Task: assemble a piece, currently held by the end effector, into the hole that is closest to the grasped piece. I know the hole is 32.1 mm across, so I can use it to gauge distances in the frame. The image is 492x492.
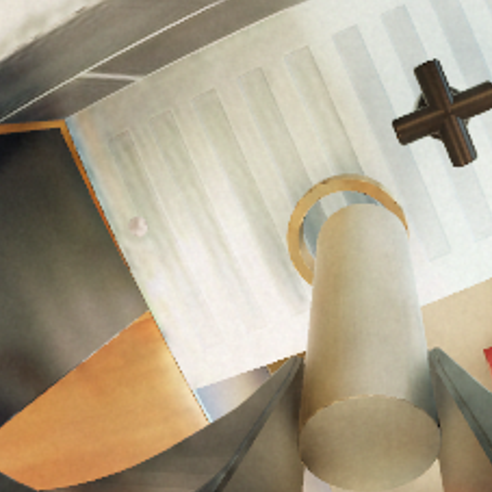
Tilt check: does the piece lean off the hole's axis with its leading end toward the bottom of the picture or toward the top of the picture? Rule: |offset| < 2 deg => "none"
Up
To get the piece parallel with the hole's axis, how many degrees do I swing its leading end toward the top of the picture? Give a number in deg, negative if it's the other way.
-15
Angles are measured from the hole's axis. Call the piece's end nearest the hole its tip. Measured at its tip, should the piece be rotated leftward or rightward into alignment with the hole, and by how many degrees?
Rightward, 2°
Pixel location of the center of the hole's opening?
[347, 239]
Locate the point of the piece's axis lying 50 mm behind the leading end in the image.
[366, 337]
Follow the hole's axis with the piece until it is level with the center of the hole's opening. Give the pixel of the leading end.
[362, 241]
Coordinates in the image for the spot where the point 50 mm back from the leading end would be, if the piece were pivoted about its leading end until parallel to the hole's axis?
[361, 290]
